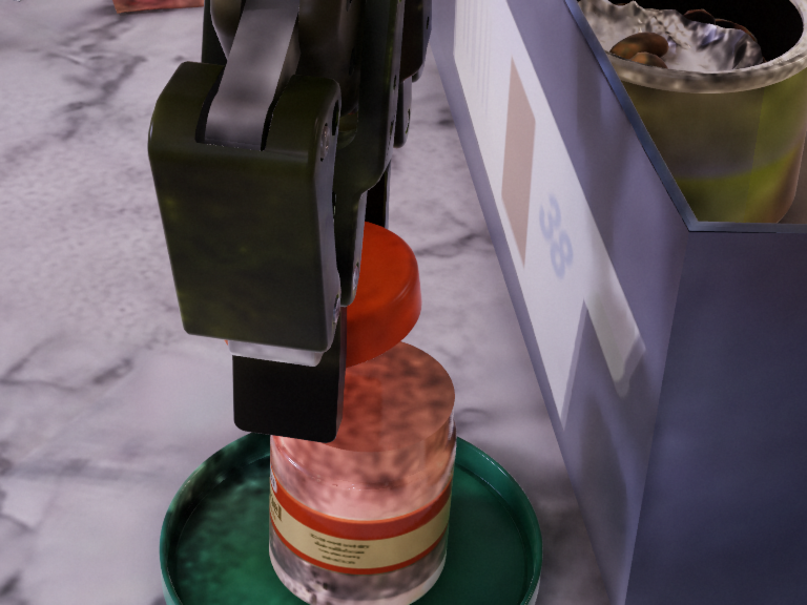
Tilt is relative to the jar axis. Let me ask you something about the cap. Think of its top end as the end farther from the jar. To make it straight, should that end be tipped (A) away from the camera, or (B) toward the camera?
B

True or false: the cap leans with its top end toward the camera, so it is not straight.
False

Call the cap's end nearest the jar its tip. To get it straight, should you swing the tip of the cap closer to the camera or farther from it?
farther

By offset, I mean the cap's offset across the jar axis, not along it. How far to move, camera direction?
4.8 mm away from the camera.

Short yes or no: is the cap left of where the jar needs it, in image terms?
Yes

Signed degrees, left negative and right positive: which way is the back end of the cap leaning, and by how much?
-9°
